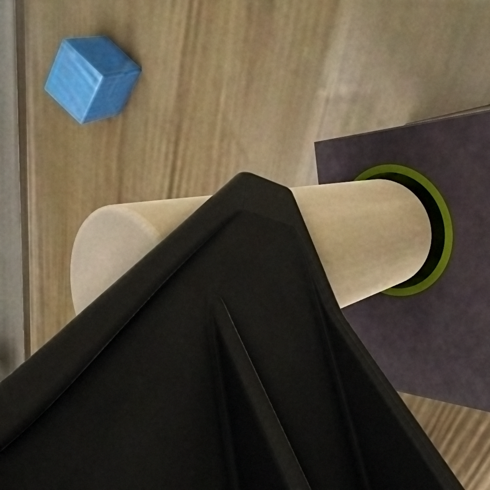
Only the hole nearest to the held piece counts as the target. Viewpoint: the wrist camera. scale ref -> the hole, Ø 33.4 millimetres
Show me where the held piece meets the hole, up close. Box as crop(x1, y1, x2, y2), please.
crop(280, 80, 490, 290)
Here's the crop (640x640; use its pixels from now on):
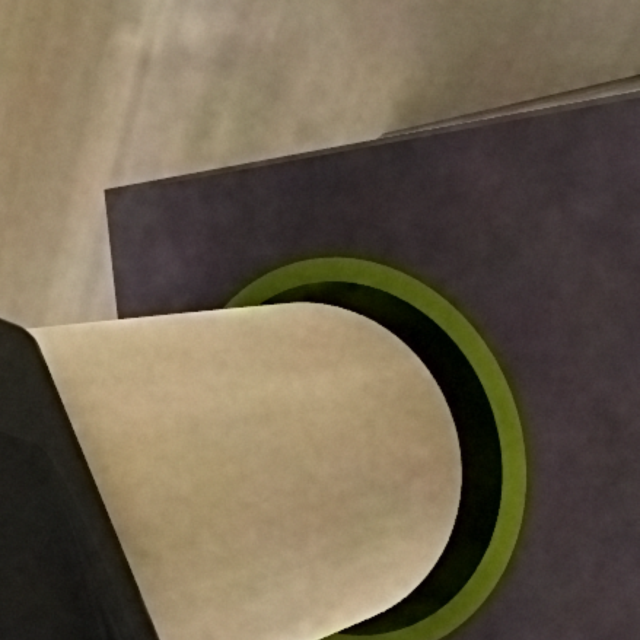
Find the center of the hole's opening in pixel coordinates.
[335, 460]
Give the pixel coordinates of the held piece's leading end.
[308, 464]
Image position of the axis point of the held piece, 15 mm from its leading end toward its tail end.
[225, 486]
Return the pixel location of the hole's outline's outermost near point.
[497, 418]
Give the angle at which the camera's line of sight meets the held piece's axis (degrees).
28
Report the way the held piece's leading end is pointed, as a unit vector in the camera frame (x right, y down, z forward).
[0.66, -0.14, 0.74]
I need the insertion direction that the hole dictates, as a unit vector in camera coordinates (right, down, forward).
[0.73, -0.16, 0.66]
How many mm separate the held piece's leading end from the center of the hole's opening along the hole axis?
4 mm
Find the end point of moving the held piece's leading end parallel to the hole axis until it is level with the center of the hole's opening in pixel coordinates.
[333, 458]
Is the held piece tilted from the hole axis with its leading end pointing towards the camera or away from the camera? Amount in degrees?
6° away
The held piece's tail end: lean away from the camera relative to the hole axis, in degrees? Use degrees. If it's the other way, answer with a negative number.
-6
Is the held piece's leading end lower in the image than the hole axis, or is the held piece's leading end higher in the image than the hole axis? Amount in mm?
0 mm
